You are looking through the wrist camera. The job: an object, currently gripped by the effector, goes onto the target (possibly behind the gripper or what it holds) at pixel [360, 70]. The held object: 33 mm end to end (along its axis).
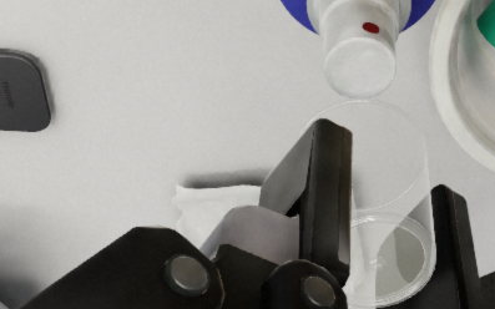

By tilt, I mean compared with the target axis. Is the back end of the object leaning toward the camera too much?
Yes
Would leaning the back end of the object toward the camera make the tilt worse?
Yes
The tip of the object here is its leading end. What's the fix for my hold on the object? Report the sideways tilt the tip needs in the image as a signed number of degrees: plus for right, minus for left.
4°
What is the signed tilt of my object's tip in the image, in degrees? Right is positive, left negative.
-4°
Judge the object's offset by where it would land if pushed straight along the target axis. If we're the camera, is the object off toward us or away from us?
toward us
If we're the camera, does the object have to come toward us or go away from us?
away from us
